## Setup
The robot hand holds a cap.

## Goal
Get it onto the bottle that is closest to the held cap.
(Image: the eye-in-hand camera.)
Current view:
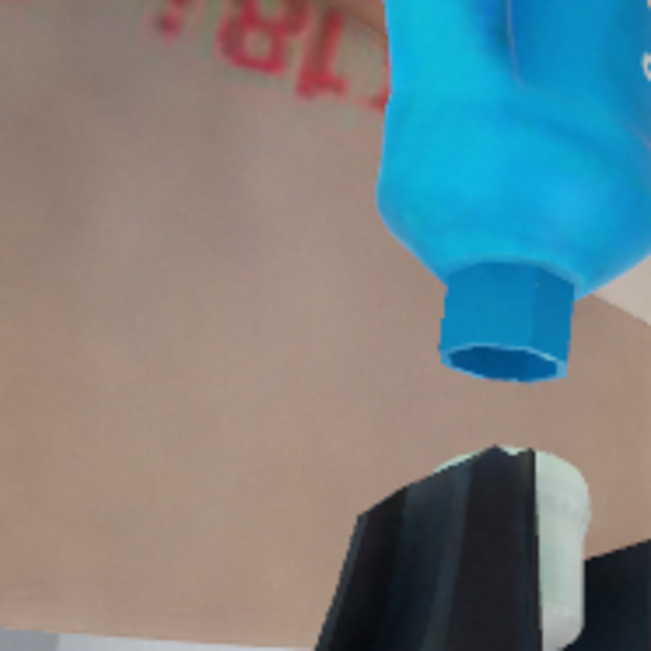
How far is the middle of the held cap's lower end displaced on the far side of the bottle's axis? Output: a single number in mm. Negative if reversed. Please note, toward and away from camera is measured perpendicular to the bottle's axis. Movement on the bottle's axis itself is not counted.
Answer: 5.2
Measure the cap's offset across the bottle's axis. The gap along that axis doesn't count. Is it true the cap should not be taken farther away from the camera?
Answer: Yes
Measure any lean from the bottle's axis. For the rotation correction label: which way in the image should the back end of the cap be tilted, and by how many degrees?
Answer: Left, 7°
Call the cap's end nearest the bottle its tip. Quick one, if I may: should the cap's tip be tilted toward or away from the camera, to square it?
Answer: Toward
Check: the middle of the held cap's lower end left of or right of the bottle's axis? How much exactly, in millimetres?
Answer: right, 2.2 mm
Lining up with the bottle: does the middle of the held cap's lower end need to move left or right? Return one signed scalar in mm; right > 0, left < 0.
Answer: -2.2
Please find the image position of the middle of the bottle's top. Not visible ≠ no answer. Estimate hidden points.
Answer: (504, 364)
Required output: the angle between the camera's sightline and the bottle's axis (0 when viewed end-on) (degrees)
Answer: 74°
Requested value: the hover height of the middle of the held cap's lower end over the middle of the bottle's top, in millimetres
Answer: 19.0 mm
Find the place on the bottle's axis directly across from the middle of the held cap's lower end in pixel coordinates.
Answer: (490, 487)
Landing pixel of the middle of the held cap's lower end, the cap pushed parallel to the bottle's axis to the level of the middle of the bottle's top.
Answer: (517, 375)
